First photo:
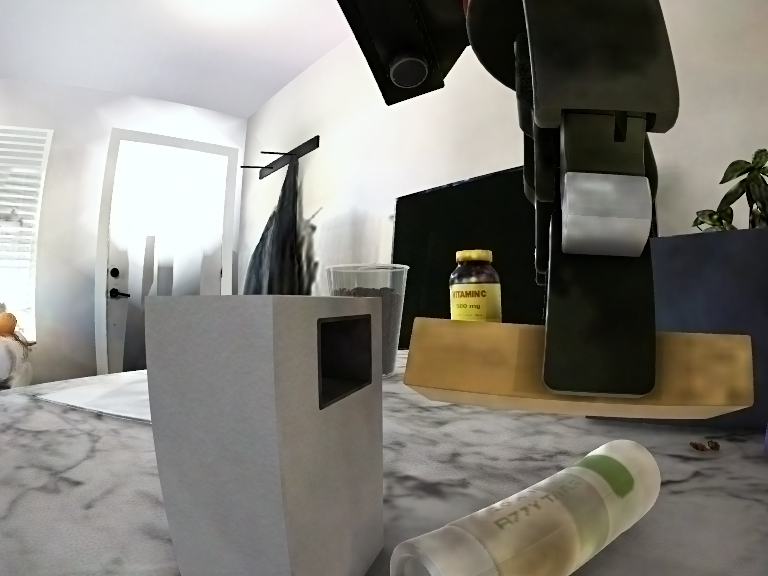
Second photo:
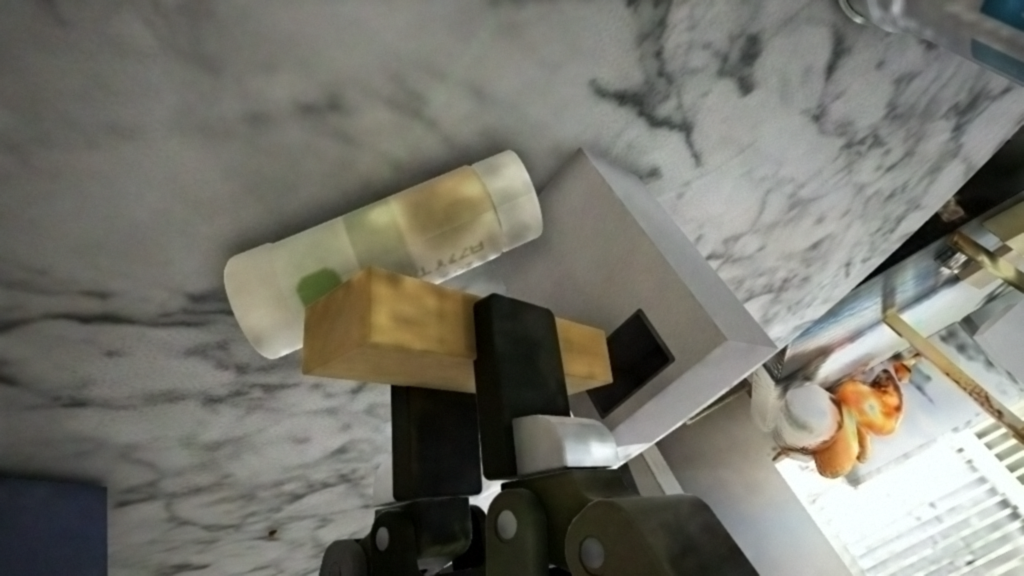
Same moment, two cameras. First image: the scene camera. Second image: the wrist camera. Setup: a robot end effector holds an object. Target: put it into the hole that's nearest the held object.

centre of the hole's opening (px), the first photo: [348, 356]
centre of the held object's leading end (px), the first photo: [422, 362]
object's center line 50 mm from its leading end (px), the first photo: [636, 379]
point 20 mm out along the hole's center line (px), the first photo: [431, 359]
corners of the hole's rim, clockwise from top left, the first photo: [320, 322], [369, 317], [369, 380], [322, 404]
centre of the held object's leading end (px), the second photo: [573, 367]
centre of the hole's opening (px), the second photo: [621, 364]
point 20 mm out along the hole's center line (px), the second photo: [580, 361]
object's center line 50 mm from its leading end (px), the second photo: [433, 341]
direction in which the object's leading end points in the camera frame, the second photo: [0.70, 0.21, 0.68]
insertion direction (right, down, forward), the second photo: [0.70, 0.14, 0.70]
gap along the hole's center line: 16.8 mm
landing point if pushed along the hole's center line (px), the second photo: [607, 369]
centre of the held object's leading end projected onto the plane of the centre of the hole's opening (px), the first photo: [356, 359]
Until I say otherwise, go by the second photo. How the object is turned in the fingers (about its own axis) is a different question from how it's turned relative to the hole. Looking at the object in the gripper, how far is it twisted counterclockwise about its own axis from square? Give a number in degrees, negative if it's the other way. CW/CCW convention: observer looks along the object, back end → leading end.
-1
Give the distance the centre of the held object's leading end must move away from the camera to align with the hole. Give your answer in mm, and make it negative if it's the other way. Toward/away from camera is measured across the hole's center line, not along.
-4.7
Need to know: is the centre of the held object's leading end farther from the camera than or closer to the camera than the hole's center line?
farther
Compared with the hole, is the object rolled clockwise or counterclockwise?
clockwise
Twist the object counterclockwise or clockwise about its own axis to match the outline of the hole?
counterclockwise
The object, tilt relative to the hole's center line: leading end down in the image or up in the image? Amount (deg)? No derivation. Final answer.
down, 5°
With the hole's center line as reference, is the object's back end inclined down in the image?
no
